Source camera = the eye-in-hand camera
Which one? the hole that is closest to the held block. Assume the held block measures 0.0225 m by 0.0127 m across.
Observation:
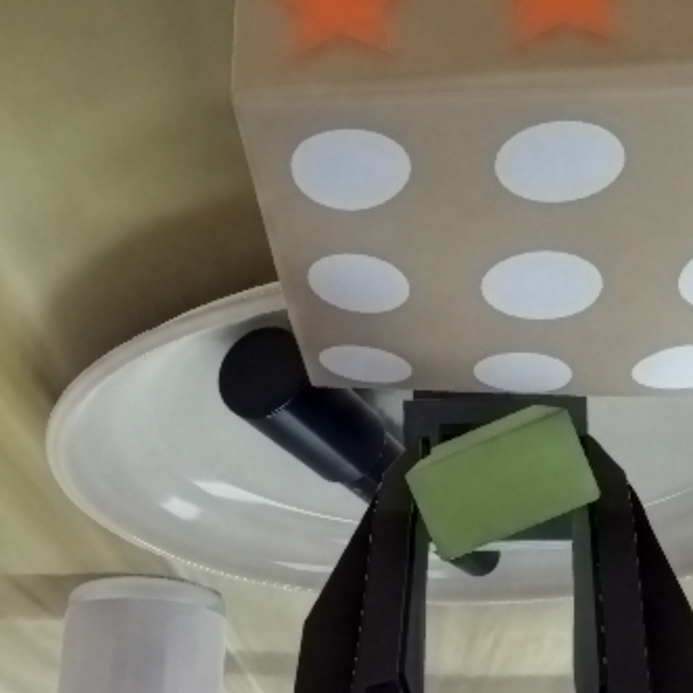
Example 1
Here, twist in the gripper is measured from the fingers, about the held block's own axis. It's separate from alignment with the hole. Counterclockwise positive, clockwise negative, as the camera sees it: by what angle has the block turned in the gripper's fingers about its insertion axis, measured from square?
22°
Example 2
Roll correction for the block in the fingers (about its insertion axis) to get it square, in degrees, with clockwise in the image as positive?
22°
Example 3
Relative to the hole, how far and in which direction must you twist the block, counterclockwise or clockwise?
Twist it 22° clockwise.
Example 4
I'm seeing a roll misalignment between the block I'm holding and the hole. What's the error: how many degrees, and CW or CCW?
22° CCW
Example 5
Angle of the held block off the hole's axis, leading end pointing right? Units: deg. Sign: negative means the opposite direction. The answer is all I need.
-1
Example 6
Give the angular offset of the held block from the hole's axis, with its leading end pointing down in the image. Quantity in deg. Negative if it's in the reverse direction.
-12
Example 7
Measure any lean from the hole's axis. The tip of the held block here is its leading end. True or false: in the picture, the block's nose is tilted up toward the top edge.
True
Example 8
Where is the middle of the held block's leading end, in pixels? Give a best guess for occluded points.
(496, 455)
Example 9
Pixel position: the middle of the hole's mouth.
(498, 456)
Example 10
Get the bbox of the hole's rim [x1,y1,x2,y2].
[438, 420, 558, 491]
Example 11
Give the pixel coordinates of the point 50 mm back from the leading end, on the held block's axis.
(500, 473)
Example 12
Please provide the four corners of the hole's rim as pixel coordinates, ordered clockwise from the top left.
(438, 423), (556, 420), (558, 488), (439, 491)
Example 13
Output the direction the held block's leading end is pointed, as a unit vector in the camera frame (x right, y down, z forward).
[0.01, -0.14, 0.99]
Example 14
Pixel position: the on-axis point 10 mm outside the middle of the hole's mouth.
(498, 447)
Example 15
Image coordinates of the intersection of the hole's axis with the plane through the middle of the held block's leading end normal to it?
(498, 454)
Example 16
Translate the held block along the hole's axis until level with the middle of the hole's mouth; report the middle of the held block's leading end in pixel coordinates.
(496, 457)
